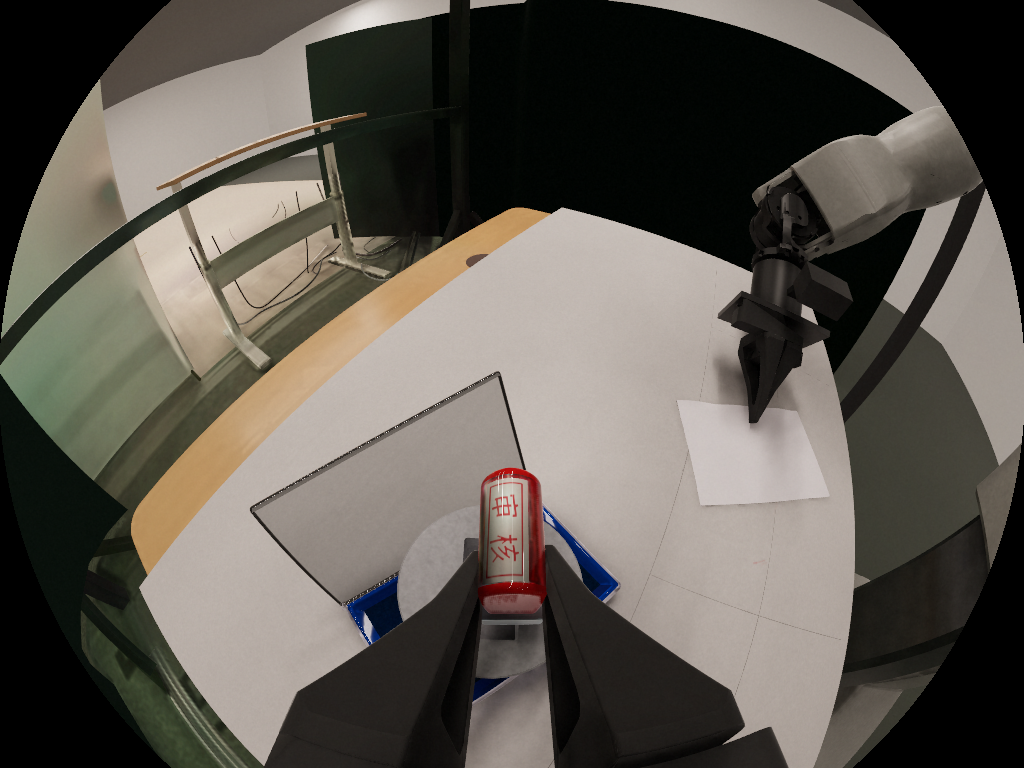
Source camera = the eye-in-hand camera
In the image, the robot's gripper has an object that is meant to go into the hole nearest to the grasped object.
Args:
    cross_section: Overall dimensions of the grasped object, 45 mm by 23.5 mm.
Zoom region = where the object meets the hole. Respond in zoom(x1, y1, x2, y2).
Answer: zoom(450, 450, 700, 700)
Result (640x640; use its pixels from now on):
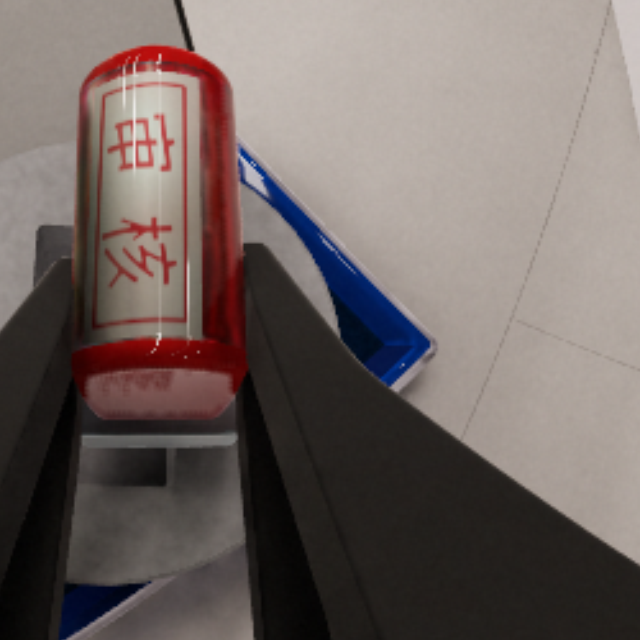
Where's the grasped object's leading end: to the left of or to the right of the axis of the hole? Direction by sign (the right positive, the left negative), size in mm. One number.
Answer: +9
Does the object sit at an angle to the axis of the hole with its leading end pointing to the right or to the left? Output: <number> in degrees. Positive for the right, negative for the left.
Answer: +2
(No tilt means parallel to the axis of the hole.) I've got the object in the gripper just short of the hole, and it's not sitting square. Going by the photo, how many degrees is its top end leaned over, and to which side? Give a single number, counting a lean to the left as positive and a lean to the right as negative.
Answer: 2°
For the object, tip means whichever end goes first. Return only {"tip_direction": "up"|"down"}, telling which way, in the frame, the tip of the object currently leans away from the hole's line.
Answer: {"tip_direction": "down"}
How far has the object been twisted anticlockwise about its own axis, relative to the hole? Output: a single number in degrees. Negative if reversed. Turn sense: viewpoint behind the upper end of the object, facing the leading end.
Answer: +1
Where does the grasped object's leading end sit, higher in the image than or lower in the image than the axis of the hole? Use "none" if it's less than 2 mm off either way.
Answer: Higher
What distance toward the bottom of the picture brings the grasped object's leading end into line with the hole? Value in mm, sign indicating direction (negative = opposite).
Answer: +6
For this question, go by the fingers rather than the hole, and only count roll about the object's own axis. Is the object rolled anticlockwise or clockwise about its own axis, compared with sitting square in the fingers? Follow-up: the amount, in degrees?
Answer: 1° anticlockwise
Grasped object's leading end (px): (156, 313)
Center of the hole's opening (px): (102, 353)
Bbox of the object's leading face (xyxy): [80, 186, 236, 447]
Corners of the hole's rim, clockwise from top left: (37, 224), (176, 229), (175, 486), (20, 480)
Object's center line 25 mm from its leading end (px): (157, 268)
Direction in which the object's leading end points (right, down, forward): [-0.01, 0.71, 0.71]
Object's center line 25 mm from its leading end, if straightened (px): (163, 275)
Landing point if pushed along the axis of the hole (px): (155, 322)
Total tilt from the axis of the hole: 3°
